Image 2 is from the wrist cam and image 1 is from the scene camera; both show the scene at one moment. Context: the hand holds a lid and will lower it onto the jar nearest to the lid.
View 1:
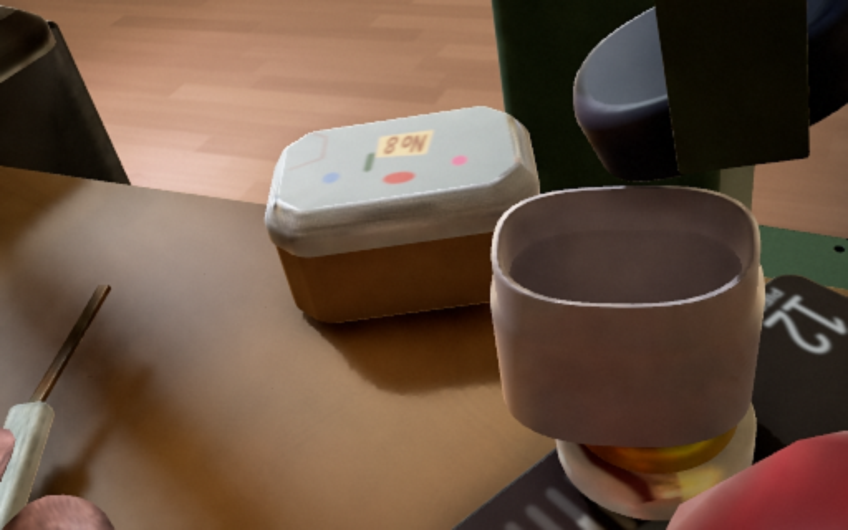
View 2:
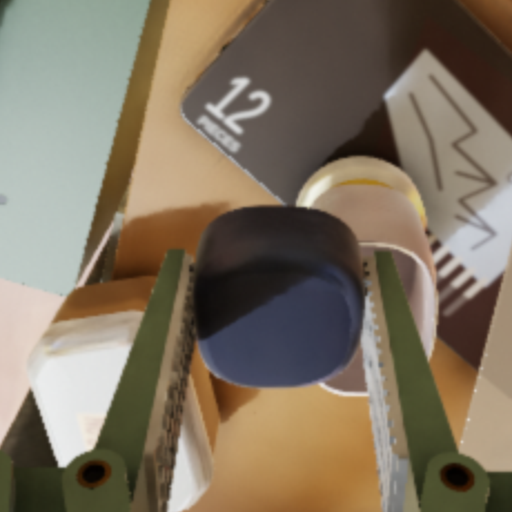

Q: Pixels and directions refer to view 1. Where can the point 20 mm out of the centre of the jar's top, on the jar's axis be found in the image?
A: (618, 162)
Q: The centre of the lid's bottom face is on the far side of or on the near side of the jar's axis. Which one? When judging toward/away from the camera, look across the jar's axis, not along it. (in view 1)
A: Far side
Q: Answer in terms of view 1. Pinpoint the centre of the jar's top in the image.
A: (621, 241)
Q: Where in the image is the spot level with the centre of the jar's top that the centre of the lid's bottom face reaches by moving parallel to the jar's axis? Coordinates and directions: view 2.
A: (281, 249)
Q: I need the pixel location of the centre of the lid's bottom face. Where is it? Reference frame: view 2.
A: (279, 279)
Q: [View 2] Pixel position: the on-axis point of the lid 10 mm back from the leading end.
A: (279, 309)
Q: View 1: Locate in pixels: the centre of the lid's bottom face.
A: (732, 96)
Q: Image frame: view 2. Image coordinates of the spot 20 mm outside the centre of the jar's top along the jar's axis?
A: (375, 359)
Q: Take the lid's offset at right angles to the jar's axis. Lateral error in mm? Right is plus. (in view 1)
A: 22.3 mm
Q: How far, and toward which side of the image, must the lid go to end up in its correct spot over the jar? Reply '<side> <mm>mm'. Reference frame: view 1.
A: left 22.3mm
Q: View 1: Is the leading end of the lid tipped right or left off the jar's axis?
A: Right
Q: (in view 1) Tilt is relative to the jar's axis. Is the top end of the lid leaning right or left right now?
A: Left
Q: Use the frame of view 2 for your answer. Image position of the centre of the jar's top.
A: (370, 321)
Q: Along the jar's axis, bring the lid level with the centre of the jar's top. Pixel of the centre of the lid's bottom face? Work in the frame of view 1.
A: (728, 164)
